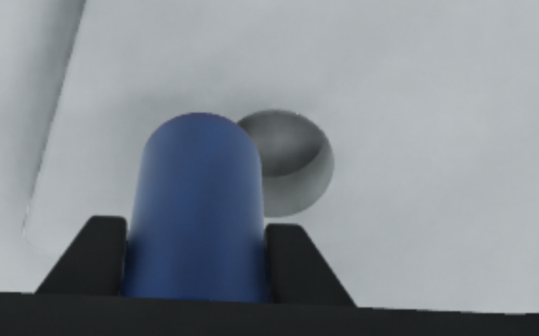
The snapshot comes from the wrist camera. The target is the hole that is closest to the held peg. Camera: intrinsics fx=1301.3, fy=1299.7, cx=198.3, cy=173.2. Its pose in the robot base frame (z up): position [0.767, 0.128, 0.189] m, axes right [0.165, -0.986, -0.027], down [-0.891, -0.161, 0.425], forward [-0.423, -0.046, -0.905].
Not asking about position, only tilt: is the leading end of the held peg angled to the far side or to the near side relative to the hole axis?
Far side
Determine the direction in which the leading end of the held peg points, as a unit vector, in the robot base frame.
[-0.03, 0.00, -1.00]
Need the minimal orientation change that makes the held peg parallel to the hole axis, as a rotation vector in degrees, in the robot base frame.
[0, -2, 0]
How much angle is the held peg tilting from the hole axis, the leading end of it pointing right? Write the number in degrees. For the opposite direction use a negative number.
0
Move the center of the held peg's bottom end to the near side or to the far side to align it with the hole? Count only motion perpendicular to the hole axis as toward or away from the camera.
Far side
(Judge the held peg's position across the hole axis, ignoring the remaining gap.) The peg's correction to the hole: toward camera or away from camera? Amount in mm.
Away from camera, 5.5 mm.
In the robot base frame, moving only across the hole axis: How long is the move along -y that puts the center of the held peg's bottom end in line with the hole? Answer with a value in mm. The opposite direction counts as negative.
11.0
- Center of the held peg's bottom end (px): [200, 167]
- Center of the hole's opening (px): [274, 165]
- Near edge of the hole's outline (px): [274, 110]
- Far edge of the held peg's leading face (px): [201, 222]
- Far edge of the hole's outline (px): [273, 217]
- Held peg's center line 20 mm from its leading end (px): [196, 234]
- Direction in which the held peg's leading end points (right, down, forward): [0.02, -0.40, 0.92]
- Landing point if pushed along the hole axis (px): [202, 129]
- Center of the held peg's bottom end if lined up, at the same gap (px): [276, 204]
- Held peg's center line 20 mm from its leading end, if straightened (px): [196, 238]
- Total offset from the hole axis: 11.5 mm
